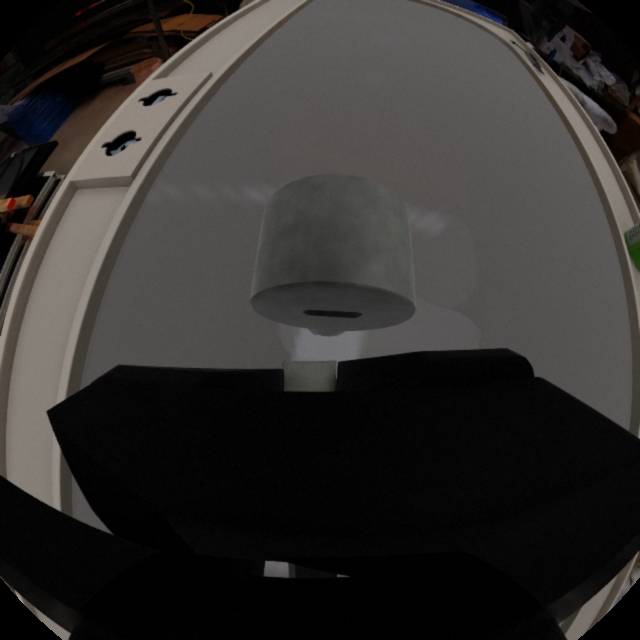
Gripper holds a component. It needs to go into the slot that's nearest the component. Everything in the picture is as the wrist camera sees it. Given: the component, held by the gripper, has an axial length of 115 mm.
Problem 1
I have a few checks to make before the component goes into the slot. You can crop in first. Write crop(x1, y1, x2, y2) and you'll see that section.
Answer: crop(220, 270, 400, 450)
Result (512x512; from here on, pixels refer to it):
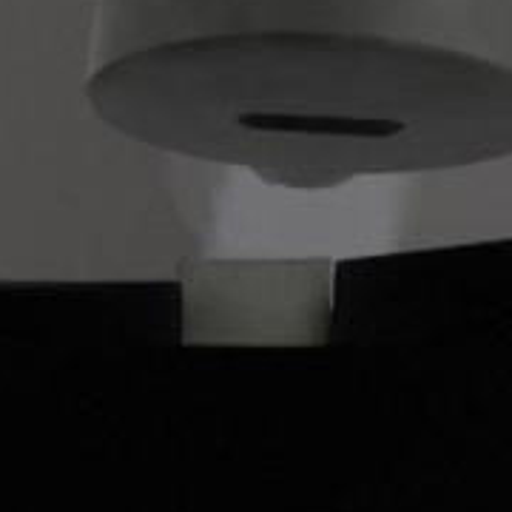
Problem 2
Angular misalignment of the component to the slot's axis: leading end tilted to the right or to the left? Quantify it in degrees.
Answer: left, 4°
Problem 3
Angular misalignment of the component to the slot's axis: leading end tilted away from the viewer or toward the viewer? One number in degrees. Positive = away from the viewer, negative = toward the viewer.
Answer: 13
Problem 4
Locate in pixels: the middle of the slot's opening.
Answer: (320,124)
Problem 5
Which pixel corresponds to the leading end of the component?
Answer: (254,257)
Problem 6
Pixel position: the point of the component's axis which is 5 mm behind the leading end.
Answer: (254,290)
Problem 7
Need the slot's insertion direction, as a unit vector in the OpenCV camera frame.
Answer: [0.06, -0.97, 0.24]
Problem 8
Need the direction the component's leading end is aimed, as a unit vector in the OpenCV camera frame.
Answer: [-0.02, -0.89, 0.45]
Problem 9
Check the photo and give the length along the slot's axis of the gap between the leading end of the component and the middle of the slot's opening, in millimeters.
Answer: 20.4 mm
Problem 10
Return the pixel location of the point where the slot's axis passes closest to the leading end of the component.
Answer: (313,260)
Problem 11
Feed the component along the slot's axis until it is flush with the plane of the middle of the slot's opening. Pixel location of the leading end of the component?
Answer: (263,121)
